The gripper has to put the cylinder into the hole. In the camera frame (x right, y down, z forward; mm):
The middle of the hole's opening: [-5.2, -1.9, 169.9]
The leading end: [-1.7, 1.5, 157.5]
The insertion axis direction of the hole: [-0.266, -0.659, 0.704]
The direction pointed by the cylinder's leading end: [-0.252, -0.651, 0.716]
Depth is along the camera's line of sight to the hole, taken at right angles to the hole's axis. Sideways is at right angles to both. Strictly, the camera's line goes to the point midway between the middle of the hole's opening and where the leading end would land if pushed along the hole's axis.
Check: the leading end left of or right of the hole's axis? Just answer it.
right
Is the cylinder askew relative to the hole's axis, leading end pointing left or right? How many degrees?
right, 1°
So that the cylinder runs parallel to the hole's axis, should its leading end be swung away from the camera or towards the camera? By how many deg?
towards, 1°
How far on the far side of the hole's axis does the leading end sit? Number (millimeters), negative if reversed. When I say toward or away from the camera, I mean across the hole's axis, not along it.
-5.8
